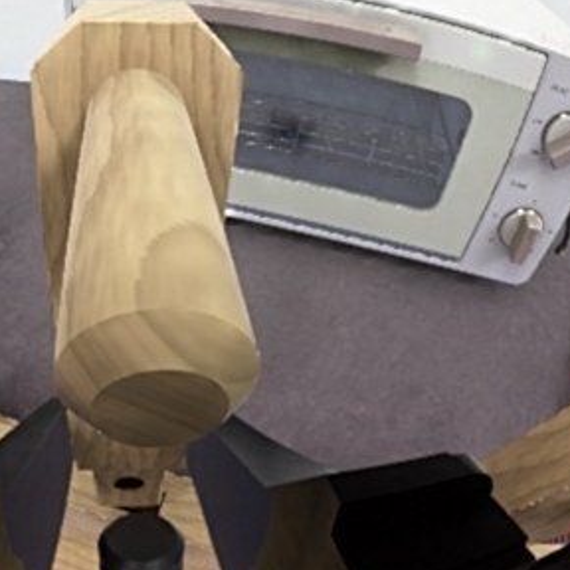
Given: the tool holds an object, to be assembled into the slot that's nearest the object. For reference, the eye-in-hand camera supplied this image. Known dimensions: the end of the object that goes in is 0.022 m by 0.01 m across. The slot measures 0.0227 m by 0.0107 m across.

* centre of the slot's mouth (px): (130, 497)
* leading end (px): (128, 494)
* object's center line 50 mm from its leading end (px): (128, 418)
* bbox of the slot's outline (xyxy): [96, 475, 165, 520]
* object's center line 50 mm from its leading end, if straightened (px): (117, 438)
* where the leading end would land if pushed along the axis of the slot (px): (130, 504)
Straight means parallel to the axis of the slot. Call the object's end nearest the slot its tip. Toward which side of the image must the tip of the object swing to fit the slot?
Right
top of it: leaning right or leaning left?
right
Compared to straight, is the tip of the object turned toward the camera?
Yes
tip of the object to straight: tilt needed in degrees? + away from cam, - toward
+7°
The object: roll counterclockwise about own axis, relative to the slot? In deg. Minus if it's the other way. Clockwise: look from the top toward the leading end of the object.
22
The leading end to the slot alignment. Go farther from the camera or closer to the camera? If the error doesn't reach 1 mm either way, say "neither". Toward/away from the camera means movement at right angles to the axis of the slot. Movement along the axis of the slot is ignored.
farther
